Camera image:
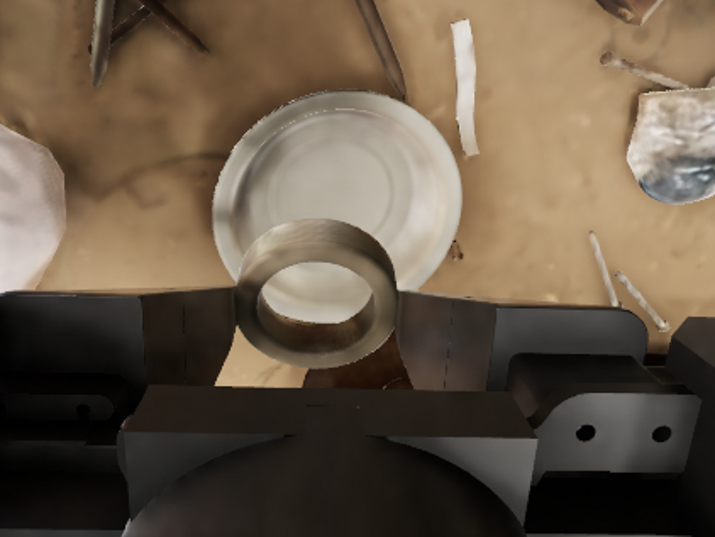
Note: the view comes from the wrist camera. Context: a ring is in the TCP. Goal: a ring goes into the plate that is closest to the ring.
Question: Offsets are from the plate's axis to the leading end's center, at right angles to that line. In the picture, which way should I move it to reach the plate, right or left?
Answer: right
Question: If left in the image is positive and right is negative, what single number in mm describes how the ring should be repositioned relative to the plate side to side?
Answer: -17 mm
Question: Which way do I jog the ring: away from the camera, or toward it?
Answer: away
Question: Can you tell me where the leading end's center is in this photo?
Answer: (317, 282)
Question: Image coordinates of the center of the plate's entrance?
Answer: (342, 218)
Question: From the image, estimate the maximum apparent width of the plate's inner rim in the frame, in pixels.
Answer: 236
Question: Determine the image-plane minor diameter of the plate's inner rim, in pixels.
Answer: 211
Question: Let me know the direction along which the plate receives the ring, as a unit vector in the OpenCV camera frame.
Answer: [-0.18, -0.44, 0.88]
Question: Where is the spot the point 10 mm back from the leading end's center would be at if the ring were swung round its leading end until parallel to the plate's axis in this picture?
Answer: (322, 300)
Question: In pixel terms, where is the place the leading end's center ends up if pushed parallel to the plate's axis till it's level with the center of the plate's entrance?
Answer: (295, 211)
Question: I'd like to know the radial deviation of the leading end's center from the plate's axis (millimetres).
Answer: 20
